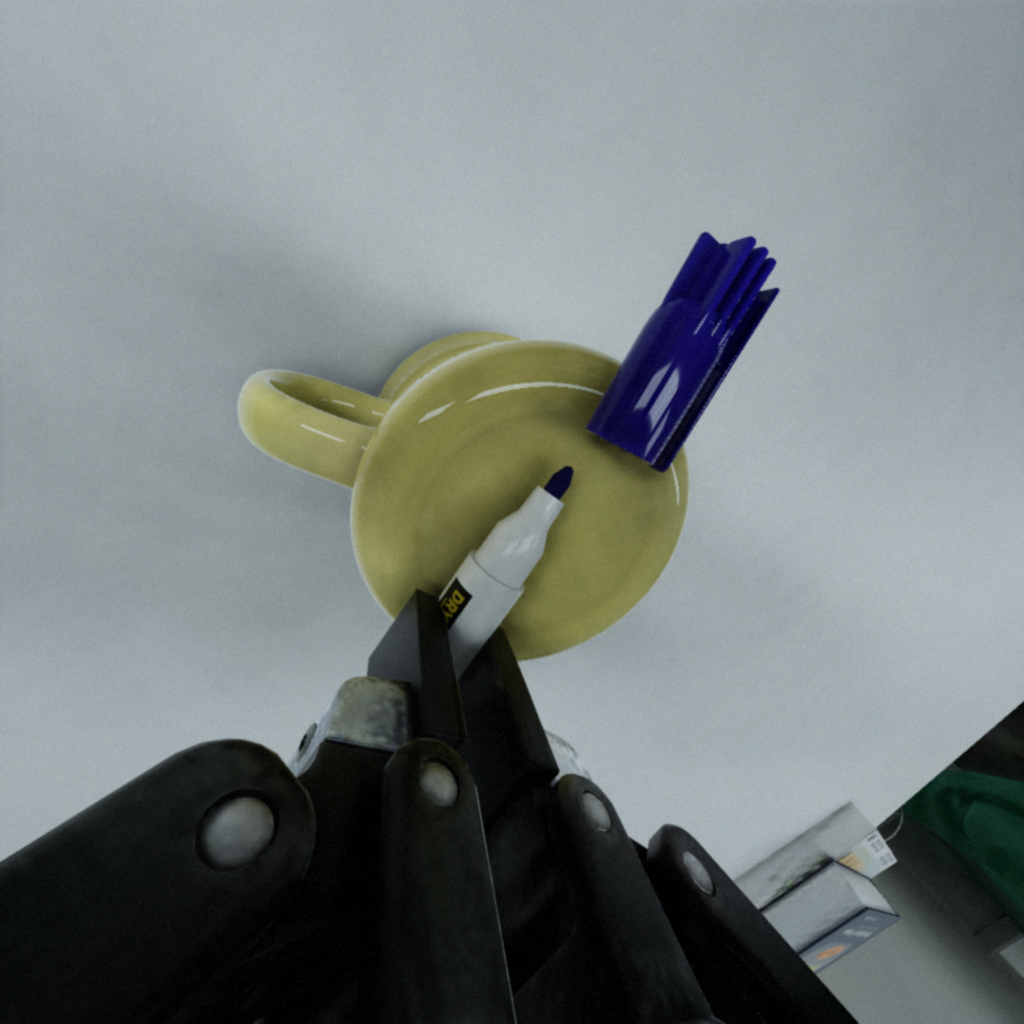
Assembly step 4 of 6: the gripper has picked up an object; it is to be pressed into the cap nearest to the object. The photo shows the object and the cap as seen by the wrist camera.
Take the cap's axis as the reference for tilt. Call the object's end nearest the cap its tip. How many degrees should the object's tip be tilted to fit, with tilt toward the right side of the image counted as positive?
-5°
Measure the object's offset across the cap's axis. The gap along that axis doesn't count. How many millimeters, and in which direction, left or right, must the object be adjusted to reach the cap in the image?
6 mm, right
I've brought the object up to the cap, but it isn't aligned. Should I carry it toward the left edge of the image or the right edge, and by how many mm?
The right edge, 6 mm
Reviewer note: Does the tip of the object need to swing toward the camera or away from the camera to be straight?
The tip needs to swing 10° toward the camera.
